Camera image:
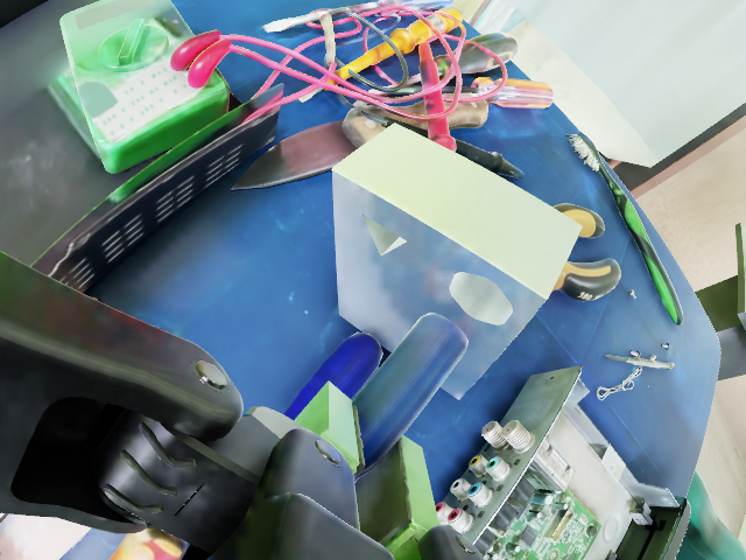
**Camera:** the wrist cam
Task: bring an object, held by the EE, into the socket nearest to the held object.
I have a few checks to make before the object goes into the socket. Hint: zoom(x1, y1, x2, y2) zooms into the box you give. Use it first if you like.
zoom(350, 220, 630, 500)
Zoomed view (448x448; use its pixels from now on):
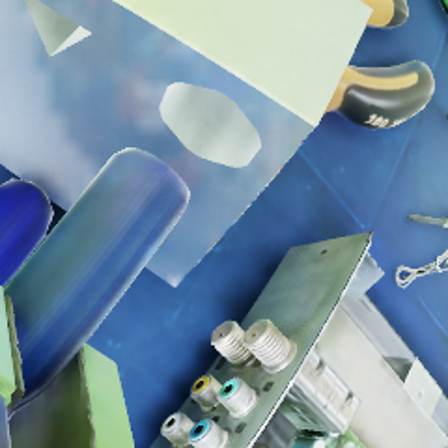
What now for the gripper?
Tilt the object's back end 8° to the near side, pivoting on its leading end. Shift the object 2.5 mm right and 4.7 mm to the near side. Then guide it straight in.
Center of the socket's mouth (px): [208, 126]
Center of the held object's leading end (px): [159, 170]
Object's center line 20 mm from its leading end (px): [86, 264]
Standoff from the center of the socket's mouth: 9.9 mm
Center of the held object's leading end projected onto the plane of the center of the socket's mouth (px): [188, 130]
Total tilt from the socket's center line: 8°
